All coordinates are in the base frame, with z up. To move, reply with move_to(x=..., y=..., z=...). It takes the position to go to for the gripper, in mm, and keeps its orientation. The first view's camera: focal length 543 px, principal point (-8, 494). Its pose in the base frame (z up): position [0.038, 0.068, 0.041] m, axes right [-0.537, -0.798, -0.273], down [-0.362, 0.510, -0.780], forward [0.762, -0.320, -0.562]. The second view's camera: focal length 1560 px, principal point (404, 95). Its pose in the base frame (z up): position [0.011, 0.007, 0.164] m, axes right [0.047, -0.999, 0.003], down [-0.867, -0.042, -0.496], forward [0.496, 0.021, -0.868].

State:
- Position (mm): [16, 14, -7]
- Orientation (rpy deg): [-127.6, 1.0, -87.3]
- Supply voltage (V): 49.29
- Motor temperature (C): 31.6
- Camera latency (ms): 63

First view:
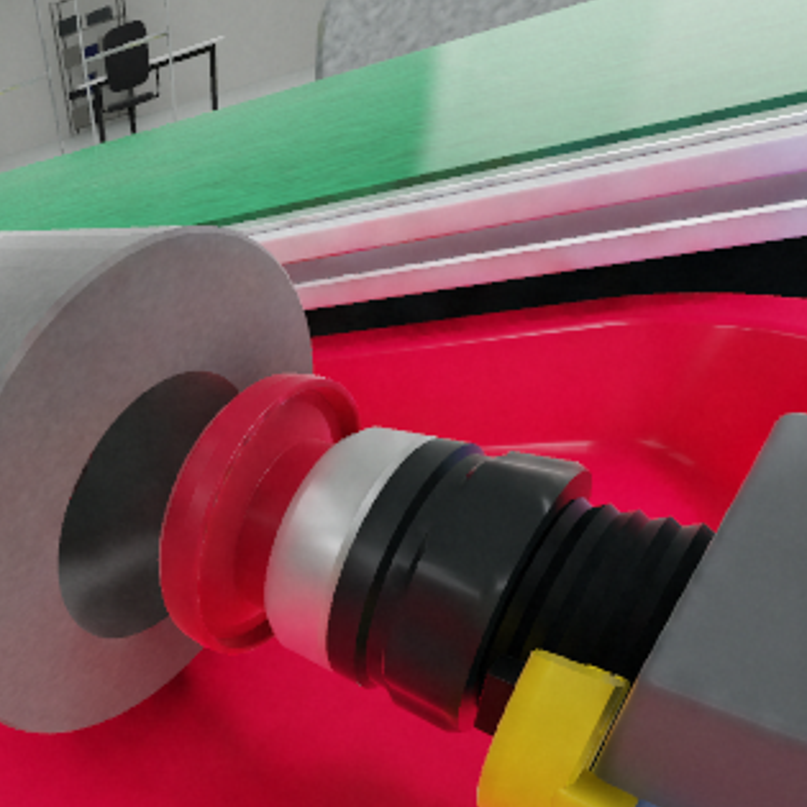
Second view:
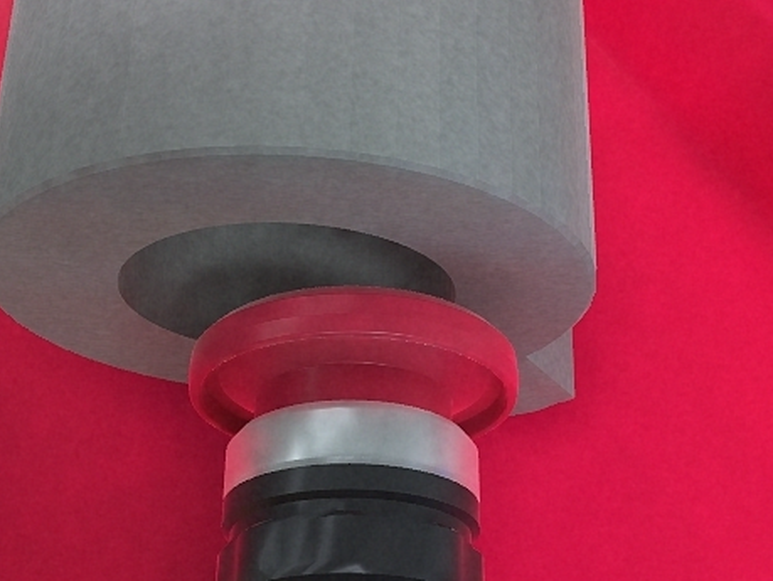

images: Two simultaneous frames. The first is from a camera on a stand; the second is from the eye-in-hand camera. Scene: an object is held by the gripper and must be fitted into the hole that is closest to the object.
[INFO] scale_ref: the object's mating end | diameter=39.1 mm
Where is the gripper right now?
[16, 14, -7]
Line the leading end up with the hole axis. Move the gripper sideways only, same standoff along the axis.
move_to(x=16, y=22, z=-5)
